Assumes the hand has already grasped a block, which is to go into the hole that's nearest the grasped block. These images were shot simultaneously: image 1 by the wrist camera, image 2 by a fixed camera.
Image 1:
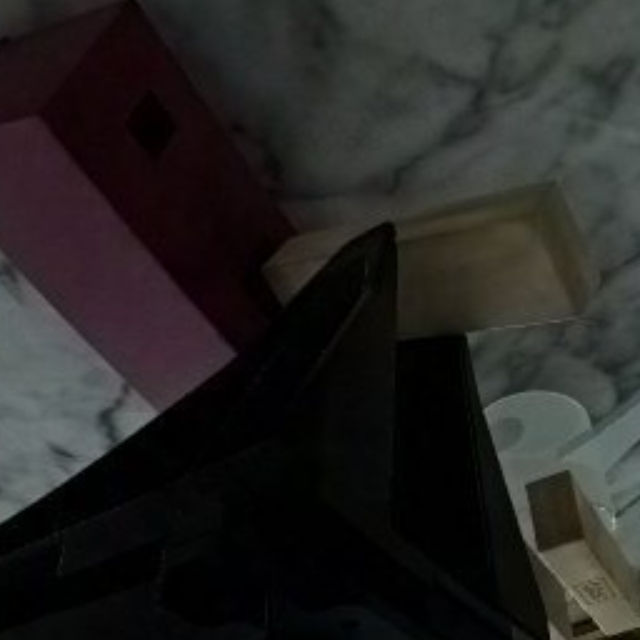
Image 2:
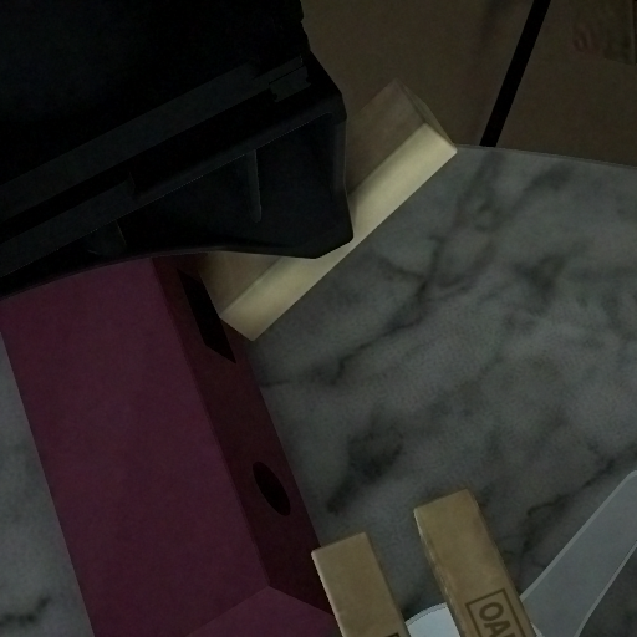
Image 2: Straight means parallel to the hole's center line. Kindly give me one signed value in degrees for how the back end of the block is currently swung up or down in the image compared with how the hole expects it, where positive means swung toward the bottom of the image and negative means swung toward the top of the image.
-9.3°

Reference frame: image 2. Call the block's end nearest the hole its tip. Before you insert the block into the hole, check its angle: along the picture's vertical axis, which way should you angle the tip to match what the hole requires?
Up

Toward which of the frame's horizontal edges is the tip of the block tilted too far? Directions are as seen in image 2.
Toward the bottom edge

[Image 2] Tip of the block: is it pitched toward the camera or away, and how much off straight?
Toward, 3.3°

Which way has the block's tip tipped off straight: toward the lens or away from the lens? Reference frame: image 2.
Toward the lens, by 3.3°.
